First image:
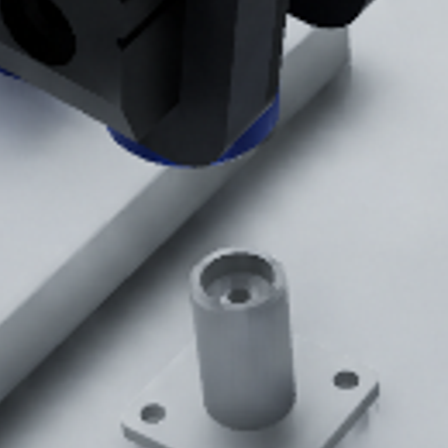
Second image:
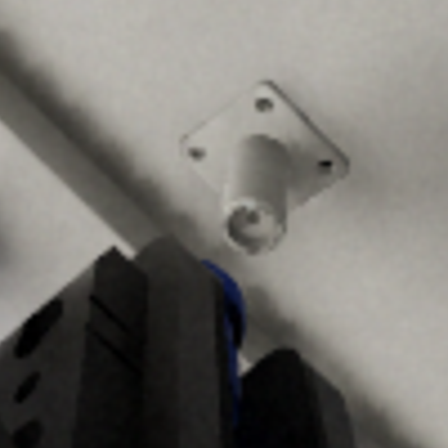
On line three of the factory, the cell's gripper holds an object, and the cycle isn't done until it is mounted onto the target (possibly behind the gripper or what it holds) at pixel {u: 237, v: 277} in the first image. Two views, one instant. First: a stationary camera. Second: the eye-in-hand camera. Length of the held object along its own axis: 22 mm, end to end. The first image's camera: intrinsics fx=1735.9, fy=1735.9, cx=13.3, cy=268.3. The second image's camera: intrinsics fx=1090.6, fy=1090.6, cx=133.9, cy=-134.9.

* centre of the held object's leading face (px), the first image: [190, 110]
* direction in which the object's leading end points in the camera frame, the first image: [0.11, 0.68, 0.72]
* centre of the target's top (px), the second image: [251, 228]
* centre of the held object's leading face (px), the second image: [183, 306]
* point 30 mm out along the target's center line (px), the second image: [224, 421]
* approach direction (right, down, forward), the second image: [0.19, -0.33, 0.92]
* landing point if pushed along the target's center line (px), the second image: [198, 232]
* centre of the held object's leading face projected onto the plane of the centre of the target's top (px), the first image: [204, 230]
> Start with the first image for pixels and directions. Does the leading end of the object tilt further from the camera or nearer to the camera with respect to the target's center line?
further
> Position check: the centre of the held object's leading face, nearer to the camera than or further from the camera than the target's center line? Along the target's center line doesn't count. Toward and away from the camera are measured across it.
further
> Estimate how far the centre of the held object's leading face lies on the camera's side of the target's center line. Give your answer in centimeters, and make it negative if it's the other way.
-0.64
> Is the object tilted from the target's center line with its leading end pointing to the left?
yes
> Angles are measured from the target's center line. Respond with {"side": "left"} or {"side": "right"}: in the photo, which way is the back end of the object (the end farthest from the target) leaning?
{"side": "right"}
